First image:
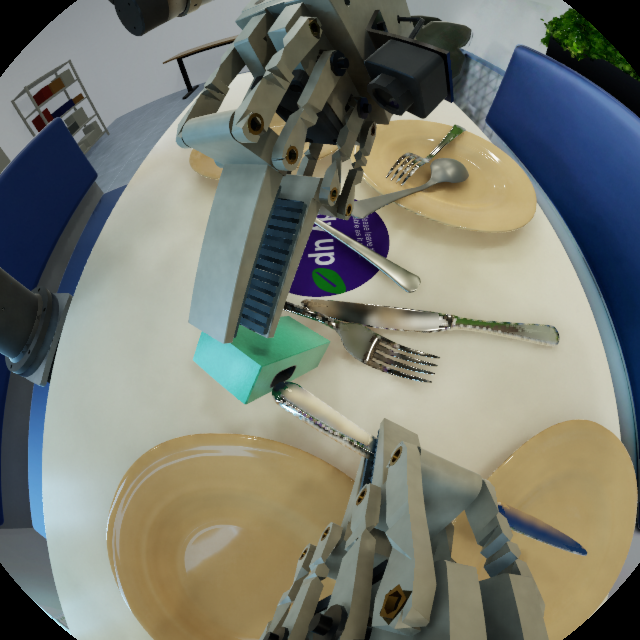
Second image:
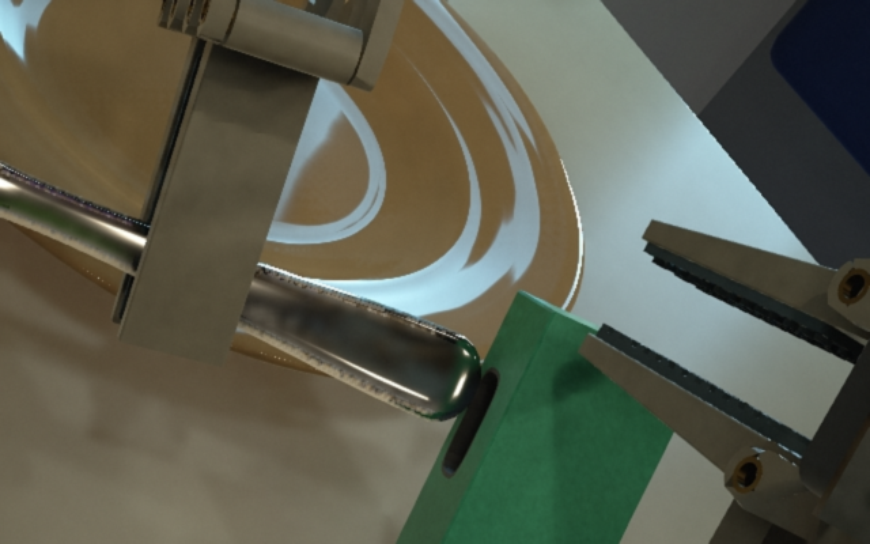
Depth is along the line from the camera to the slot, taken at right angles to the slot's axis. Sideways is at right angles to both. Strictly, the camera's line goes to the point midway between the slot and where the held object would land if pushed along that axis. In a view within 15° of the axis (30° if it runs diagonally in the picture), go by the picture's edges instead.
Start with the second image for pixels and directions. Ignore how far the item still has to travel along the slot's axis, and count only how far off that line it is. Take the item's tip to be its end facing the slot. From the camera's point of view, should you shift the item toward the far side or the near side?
The near side

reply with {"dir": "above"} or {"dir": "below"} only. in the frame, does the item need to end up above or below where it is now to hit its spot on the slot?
{"dir": "below"}

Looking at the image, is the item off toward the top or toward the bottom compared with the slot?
It's off toward the top of the image.

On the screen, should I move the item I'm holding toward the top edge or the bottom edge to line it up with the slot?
bottom
